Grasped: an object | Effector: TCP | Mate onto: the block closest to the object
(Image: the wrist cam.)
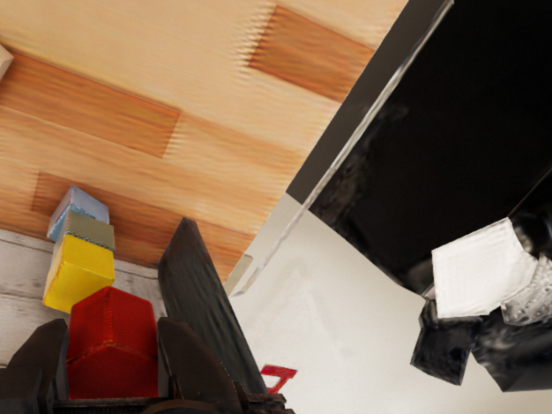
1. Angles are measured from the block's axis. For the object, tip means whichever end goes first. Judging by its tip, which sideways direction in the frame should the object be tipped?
Left
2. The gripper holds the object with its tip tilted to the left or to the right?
The tip is tilted to the right.
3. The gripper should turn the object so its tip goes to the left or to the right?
So the tip goes to the left.
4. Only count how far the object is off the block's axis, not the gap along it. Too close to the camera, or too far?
Too far.
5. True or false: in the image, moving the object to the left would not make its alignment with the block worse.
True
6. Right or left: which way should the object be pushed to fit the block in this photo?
It should be pushed to the left.
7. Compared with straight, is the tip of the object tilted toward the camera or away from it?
The tip is tilted 6.3° away from the camera.
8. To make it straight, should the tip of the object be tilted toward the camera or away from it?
The tip should be tilted 6.3° toward the camera.
